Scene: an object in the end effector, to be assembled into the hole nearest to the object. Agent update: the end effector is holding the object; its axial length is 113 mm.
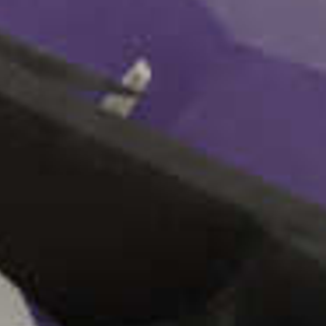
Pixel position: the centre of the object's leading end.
(111, 143)

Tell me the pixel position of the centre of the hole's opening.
(99, 134)

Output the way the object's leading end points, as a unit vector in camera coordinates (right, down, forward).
[0.85, 0.28, 0.44]

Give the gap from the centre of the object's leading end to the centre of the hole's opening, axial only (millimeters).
5.9

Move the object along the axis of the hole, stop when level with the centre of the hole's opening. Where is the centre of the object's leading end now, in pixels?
(154, 155)

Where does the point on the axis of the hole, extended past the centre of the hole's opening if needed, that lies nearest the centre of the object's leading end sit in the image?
(57, 123)

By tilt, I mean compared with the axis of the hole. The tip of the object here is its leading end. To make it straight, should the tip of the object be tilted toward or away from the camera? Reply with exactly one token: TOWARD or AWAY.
AWAY

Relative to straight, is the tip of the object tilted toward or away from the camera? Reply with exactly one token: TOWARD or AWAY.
TOWARD

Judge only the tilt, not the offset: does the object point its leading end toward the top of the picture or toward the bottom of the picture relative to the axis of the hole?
Down

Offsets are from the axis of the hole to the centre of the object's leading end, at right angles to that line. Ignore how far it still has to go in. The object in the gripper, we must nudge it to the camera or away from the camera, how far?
Away from the camera, 10.5 mm.

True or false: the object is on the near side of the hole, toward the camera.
True
